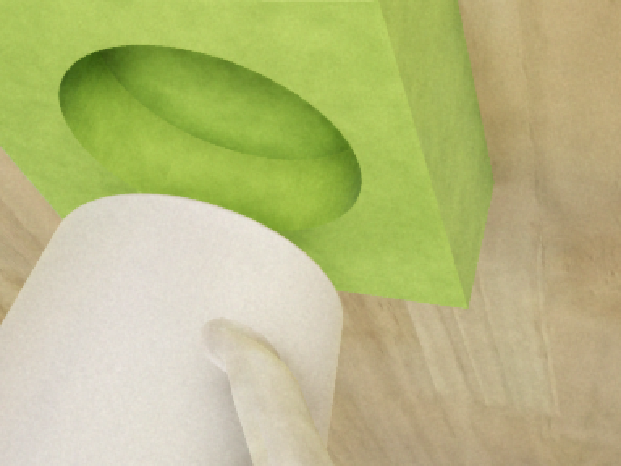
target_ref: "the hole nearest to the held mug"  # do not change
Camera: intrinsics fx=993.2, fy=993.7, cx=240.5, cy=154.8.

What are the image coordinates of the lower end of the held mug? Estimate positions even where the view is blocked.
[197, 283]
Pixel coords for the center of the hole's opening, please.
[207, 148]
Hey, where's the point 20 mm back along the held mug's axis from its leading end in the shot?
[171, 359]
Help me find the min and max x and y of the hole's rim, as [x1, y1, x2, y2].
[59, 45, 361, 230]
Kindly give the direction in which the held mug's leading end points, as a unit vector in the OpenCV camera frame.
[0.26, -0.75, 0.61]
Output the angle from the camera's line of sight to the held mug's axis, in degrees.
60.2
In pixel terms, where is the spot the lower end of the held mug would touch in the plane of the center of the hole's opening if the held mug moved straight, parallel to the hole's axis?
[232, 186]
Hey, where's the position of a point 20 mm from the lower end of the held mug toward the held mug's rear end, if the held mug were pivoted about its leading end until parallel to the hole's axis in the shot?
[168, 363]
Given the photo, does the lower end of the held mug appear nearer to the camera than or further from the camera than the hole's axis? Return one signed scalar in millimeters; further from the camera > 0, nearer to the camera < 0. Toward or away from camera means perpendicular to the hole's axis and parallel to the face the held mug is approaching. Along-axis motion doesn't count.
13.6
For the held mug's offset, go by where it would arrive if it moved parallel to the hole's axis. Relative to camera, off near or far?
Far
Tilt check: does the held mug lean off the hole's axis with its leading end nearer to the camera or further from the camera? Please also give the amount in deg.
8.1° further
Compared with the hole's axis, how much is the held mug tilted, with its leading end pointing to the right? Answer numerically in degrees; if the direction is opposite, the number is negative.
-0.7
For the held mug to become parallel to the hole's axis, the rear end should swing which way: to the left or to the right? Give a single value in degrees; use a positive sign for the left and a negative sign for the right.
0.7
